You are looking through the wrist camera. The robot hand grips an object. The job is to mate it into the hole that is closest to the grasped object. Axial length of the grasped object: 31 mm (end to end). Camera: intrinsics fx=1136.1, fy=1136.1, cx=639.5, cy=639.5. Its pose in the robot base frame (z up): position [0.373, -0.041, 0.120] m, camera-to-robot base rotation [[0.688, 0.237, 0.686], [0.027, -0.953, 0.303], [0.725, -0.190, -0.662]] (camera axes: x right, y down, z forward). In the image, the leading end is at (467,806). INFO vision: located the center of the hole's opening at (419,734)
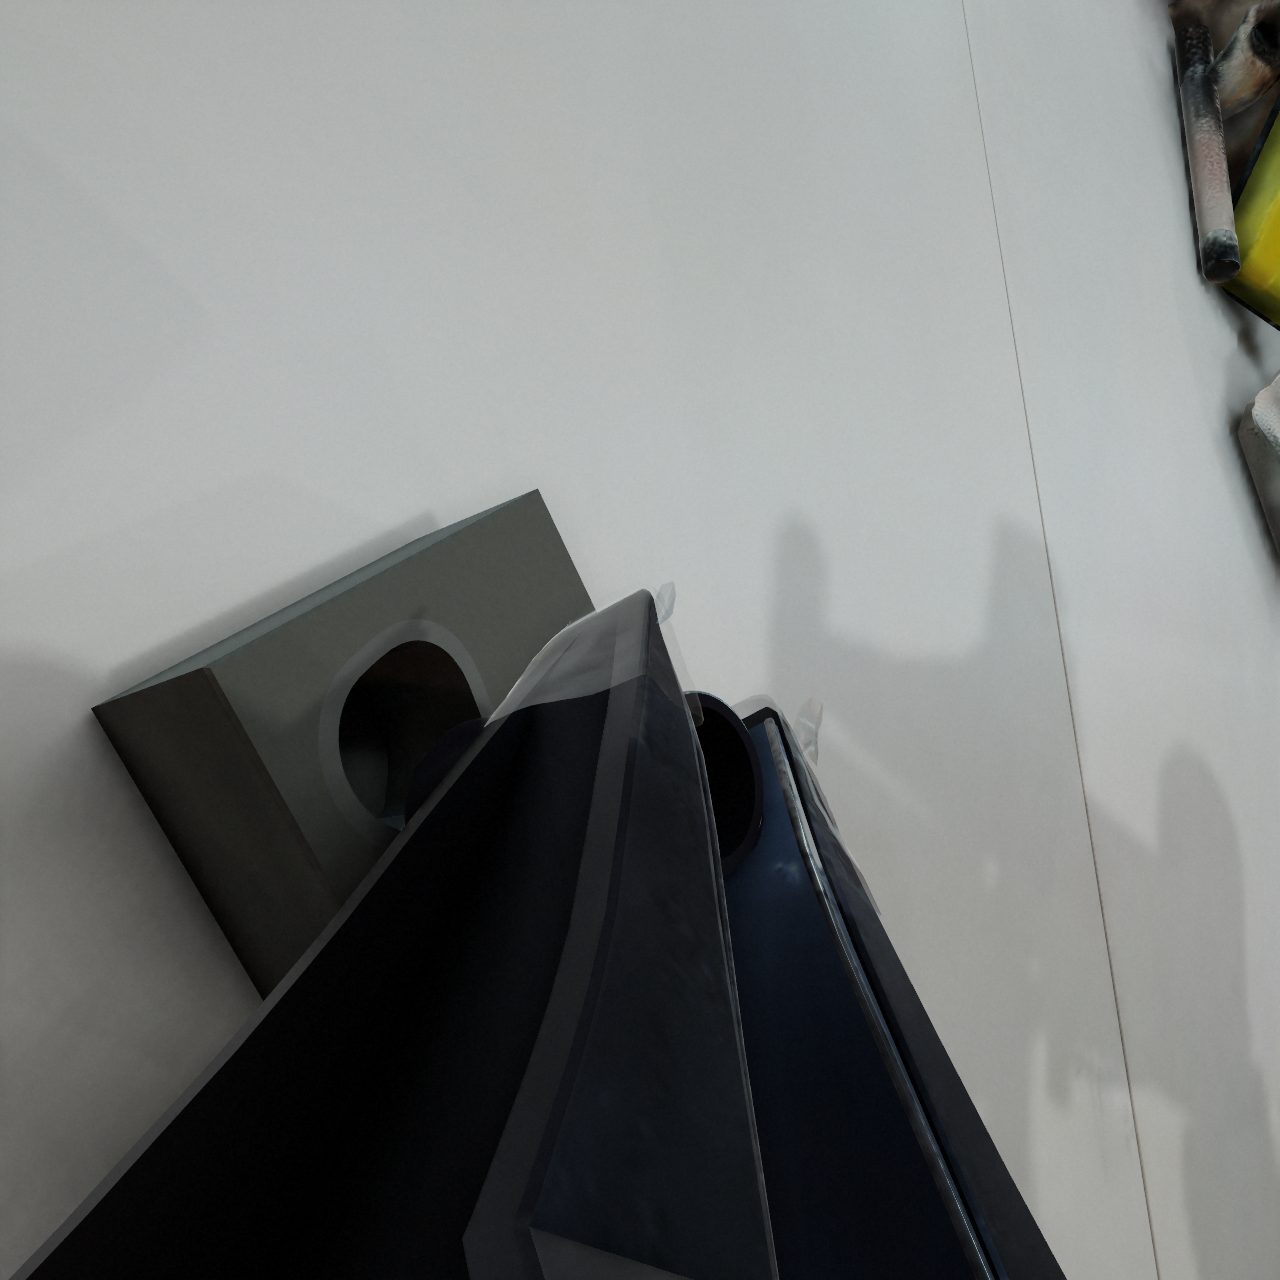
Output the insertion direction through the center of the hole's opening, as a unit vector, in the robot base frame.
[0.00, 0.00, -1.00]
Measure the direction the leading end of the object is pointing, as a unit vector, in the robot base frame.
[0.00, 0.01, -1.00]
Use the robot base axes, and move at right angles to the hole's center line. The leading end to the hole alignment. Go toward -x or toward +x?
-x
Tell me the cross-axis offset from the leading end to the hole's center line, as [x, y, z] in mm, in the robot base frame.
[-1.5, 7.8, 0.0]
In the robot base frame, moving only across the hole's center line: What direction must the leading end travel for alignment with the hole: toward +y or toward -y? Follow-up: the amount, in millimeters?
7.8 mm +y
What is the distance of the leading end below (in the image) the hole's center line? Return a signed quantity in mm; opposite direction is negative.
7.9
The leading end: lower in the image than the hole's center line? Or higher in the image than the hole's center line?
Lower
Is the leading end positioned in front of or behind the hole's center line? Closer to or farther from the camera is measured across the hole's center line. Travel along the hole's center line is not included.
In front
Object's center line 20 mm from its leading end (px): (613,786)
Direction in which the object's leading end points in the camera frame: [-0.73, 0.18, 0.66]
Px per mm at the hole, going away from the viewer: 8.0
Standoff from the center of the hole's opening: 6.8 mm
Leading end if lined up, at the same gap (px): (460,725)
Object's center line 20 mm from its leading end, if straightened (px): (613,784)
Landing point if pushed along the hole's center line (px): (425,812)
